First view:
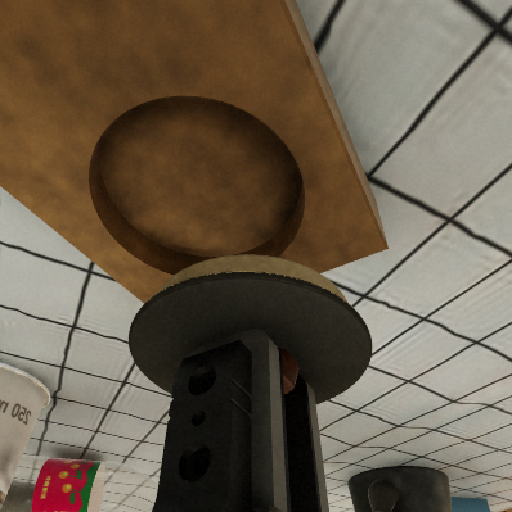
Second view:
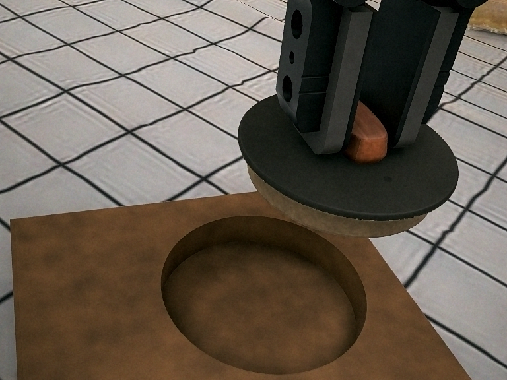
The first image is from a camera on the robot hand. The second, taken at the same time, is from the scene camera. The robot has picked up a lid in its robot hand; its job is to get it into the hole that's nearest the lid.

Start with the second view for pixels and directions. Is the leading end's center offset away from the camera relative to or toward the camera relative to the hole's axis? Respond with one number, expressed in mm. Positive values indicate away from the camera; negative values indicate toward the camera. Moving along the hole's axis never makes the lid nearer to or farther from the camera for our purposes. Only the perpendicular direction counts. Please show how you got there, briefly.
The second view: leading end at (339,175), hole at (265,283)
The first view: leading end at (250,326), hole at (198,207)
Let g be the gap along the axis, d the offset away from the second view's camera, and s the offset to the right in the second view
s ≈ 12.4 mm
In the second view it looks 34.4 mm out along the axis: 0.69 g + 0.72 d - 0.04 s = 34.4
In the first view it looks 18.8 mm across the axis (right is positive): 0.98 d + 0.17 s = 18.8
Solving: g = 32.8 mm, d = 17.0 mm
Final answer: +17.0
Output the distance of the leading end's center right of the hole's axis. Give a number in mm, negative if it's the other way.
+12.4
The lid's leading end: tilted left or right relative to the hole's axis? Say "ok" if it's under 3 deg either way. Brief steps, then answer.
Leading end at (339,175)
20 mm back along its center line: (356,114)
If it were straight, that would be at (357,114)
The difference has a component of 1.4 px left
At about 3.86 px/mm, that's 1.4 / 3.86 = 0.4 mm
Its tail end leans asin(0.4 / 20) = 1° that way, so its leading end points right
Final answer: ok
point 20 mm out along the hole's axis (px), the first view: (190,255)
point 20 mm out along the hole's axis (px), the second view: (276,234)
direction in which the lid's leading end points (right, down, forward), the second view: [-0.13, 0.78, 0.62]
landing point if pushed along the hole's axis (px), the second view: (314,257)
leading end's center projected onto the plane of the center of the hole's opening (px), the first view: (253,243)
